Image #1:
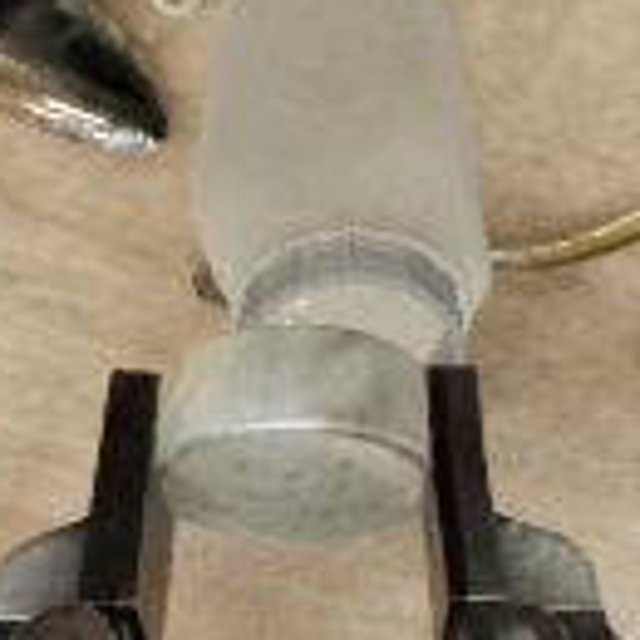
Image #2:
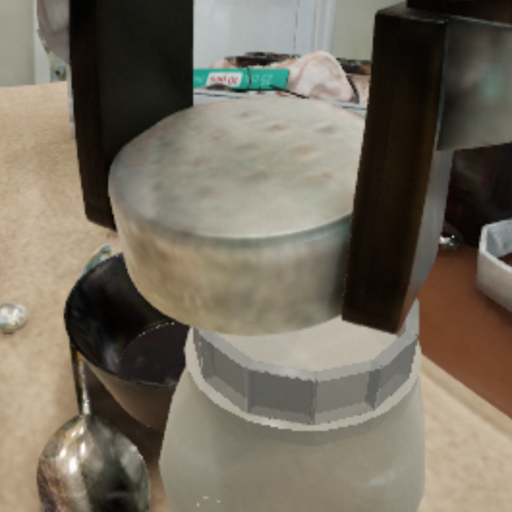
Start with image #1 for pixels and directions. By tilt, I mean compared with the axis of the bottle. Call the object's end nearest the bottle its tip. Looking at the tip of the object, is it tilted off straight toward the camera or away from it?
Toward
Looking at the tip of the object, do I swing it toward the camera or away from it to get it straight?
Away
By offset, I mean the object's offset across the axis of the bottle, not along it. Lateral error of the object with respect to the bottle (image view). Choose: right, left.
Left
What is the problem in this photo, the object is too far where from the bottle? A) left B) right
A
